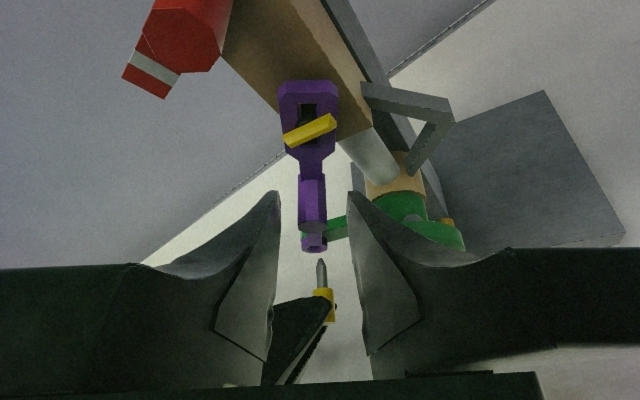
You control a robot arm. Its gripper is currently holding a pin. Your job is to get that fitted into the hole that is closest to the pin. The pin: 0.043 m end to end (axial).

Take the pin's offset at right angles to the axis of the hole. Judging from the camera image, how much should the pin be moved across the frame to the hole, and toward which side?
3.9 mm toward the left
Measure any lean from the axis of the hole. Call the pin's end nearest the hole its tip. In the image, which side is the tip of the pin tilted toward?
Left
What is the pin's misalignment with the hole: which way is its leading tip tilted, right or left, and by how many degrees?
Left, 2 degrees
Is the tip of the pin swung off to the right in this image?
No.
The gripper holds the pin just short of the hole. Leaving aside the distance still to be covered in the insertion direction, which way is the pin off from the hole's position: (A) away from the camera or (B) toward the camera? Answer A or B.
A
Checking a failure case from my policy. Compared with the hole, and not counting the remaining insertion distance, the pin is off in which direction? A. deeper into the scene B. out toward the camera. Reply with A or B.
A
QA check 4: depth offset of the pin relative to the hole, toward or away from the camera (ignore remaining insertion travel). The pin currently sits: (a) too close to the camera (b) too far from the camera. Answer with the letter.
b
